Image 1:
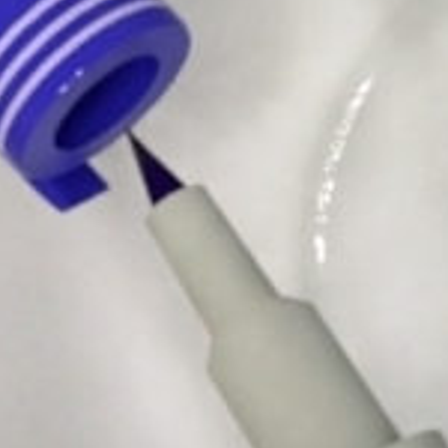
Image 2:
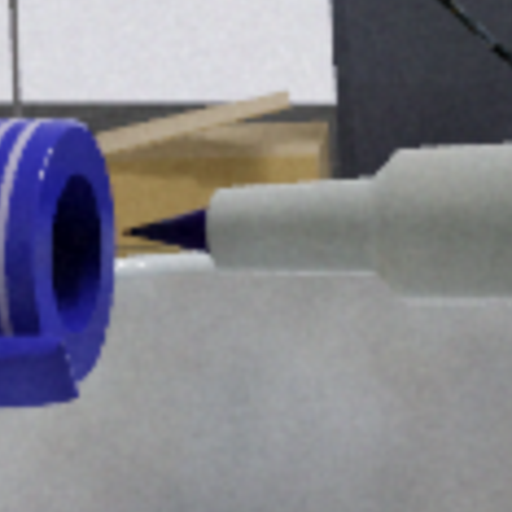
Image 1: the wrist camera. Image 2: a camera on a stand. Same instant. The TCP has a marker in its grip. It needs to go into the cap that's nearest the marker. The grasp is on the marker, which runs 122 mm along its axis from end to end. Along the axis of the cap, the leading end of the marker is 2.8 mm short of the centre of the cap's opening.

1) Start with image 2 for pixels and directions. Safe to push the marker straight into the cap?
No. Swing the marker's tail end 2.2° toward the bottom of the picture and 8.4° further from the camera, pivoting on its leading end. Then guide it straight in.
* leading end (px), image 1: (123, 124)
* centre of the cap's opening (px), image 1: (106, 102)
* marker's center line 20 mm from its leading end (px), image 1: (254, 328)
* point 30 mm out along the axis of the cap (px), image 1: (349, 373)
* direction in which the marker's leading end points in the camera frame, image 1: [-0.54, -0.81, 0.22]
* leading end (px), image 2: (116, 232)
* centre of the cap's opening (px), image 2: (77, 253)
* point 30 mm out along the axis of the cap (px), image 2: (508, 263)
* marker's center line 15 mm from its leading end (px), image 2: (320, 228)
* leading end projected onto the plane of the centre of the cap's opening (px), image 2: (77, 231)
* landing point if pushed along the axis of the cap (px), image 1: (100, 99)
